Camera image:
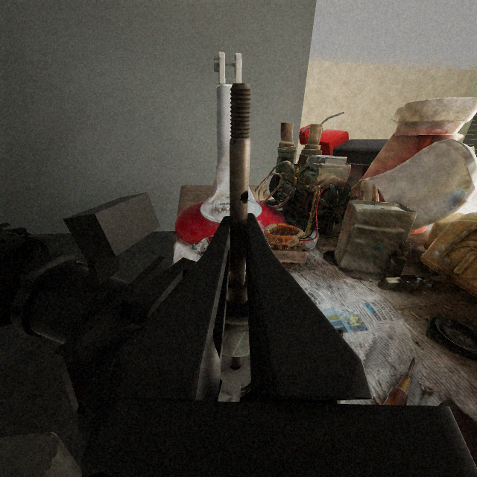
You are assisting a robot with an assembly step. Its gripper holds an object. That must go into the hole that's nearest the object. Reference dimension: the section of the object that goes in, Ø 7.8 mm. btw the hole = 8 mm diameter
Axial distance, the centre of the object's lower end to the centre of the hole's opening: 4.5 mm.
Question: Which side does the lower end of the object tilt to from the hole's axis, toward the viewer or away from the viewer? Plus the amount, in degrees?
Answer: 4° away
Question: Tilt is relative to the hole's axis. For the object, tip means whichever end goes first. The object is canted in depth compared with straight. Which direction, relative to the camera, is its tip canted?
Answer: Away from the camera
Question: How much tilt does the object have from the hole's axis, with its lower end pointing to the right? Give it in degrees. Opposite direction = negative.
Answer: 0
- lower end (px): (236, 361)
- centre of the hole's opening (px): (235, 364)
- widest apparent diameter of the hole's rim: 11 px
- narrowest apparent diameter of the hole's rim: 10 px
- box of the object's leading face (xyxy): [230, 356, 241, 366]
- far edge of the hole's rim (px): (235, 359)
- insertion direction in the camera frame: [-0.02, 0.90, 0.44]
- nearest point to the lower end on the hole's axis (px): (235, 360)
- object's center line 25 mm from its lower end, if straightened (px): (236, 338)
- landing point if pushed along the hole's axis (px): (235, 365)
